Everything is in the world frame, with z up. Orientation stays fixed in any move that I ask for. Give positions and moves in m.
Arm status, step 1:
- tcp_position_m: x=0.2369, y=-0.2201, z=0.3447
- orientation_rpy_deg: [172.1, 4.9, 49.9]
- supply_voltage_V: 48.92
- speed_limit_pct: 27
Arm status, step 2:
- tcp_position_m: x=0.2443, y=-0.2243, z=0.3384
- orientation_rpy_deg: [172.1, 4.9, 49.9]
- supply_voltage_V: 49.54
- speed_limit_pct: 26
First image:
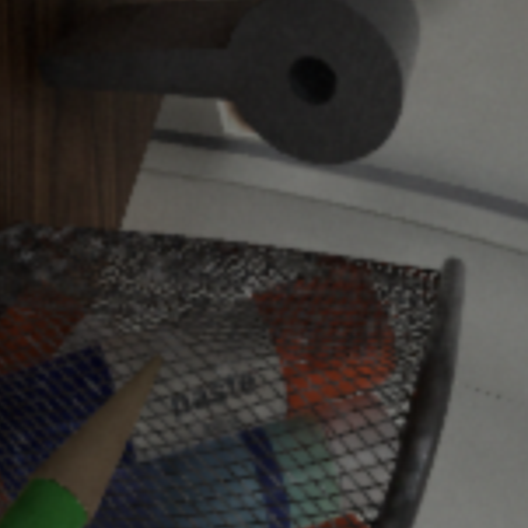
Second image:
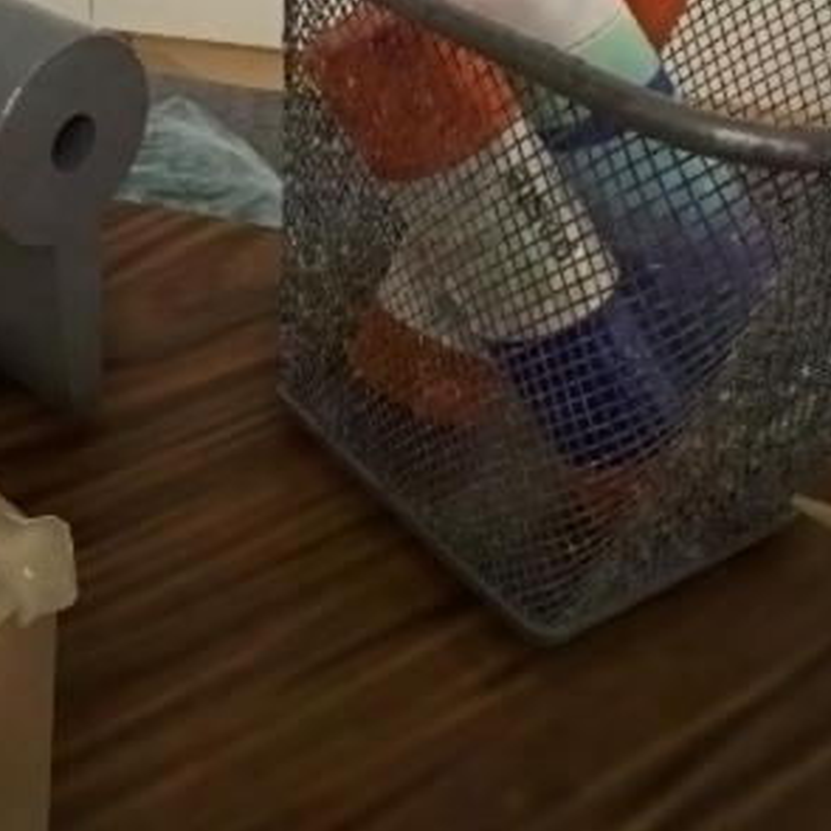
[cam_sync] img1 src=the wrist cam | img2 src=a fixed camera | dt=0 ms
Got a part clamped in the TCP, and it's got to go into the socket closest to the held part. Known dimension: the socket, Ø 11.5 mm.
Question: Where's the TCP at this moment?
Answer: x=0.2443, y=-0.2243, z=0.3384
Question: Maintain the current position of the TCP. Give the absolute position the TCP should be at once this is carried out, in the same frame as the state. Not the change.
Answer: x=0.2443, y=-0.2243, z=0.3384
